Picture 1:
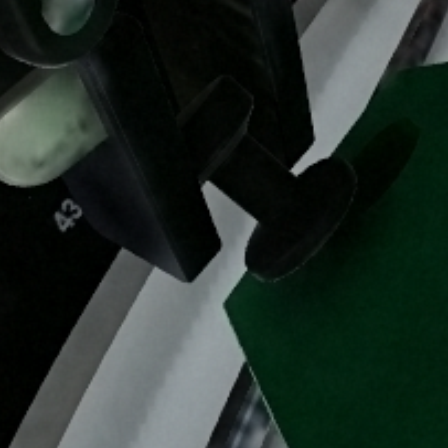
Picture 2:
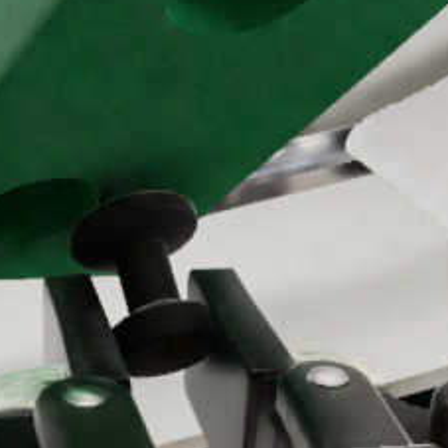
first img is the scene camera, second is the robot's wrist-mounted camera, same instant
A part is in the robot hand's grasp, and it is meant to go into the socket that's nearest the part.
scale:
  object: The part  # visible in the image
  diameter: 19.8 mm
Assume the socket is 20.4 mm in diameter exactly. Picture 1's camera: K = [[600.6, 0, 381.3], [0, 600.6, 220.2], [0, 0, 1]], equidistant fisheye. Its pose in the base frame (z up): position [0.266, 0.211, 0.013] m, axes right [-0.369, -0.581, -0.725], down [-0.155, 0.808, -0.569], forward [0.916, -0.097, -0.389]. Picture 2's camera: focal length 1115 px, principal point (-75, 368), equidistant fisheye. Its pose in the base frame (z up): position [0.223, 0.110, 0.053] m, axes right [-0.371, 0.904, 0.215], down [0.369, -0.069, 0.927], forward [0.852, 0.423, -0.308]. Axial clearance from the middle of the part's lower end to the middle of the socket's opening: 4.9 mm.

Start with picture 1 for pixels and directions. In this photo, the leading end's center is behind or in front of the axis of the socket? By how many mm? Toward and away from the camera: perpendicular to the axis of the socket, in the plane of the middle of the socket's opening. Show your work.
Picture 1: leading end at (307, 224), socket at (371, 169)
Picture 2: leading end at (130, 223), socket at (34, 212)
Let g be the gap along the axis, d the offset away from picture 1's camera, and s the offset downward in picture 1
s ≈ 11.9 mm
In picture 1 it looks 2.1 mm out along the axis: 0.95 g + 0.33 d - 0.02 s = 2.1
In picture 2 it looks 13.5 mm across the axis (right is positive): -0.64 d + 0.77 s = 13.5
Solving: g = 4.8 mm, d = -6.8 mm
Final answer: 6.8 mm in front

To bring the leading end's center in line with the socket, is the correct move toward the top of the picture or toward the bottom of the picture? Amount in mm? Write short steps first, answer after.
Leading end at (307, 224), socket at (371, 169)
Gap along the axis ≈ 4.9 mm
Pushed straight in, it lands at (333, 244)
Its miss has a component of 82.1 px toward the bottom of the picture
Scale that way ≈ 6.92 px/mm
Offset = 82.1 / 6.92 = 11.9 mm
Final answer: 11.9 mm up

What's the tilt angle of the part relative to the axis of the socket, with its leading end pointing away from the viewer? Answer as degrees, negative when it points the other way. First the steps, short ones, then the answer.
If it were straight, the part would be seen about 73° from end-on
It's seen about 70° from end-on
Its rear end leans 73 - 70 = 3° toward the viewer, so its leading end points away from the viewer
Final answer: +3

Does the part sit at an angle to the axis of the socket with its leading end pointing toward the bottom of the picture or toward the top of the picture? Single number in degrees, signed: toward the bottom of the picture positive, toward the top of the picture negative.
+4
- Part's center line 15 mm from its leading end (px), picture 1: (224, 154)
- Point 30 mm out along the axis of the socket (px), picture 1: (213, 41)
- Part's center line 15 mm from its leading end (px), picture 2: (156, 312)
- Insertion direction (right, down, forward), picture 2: [-0.21, -0.93, 0.31]
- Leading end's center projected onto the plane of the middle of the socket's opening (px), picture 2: (121, 195)
